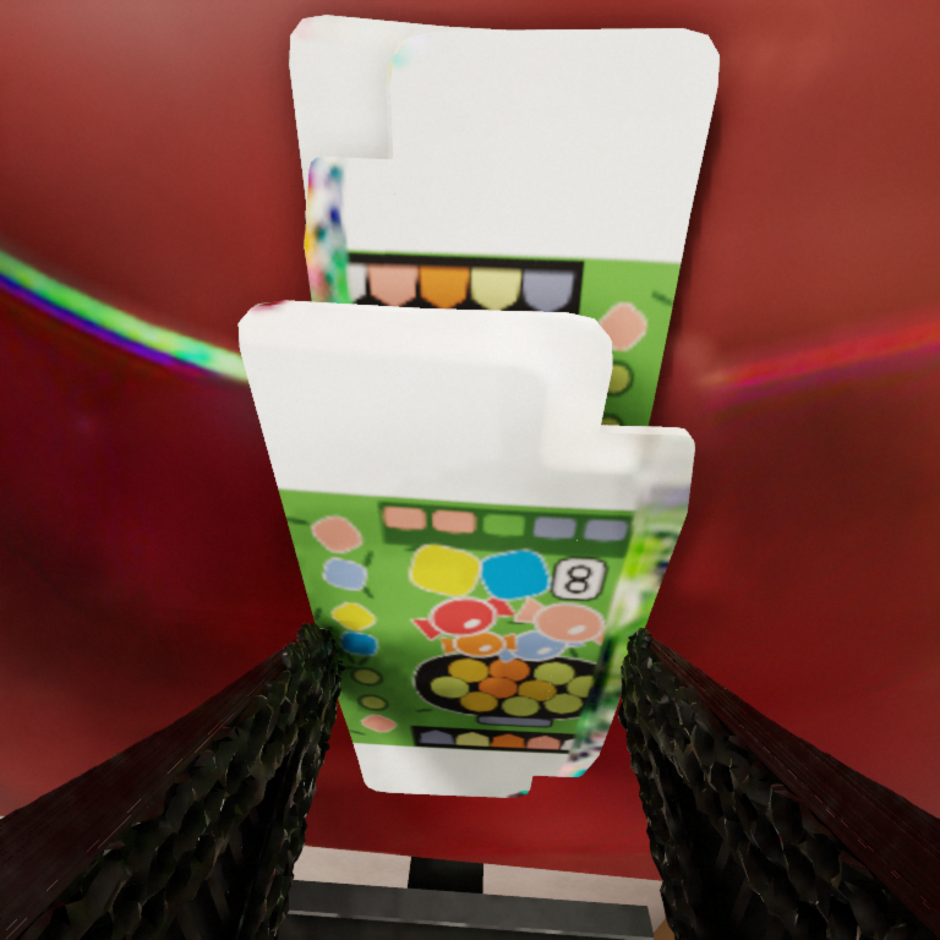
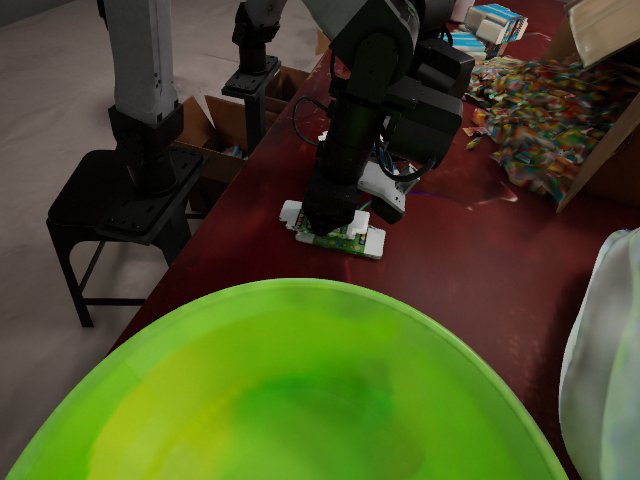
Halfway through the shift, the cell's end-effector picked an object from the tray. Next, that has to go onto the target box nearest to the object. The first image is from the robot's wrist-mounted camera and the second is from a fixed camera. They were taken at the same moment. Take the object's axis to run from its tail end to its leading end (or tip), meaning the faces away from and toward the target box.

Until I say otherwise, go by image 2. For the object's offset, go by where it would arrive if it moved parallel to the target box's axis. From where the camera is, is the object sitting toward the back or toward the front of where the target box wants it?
back
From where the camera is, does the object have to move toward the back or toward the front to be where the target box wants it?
front
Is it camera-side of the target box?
No.
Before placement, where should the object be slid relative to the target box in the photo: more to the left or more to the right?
It should be slid more to the right.
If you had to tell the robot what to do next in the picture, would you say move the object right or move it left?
I'd say move it right.
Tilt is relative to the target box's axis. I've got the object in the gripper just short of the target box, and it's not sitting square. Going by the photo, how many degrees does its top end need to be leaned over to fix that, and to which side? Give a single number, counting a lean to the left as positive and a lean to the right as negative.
-5°
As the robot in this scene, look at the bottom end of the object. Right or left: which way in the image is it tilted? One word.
right
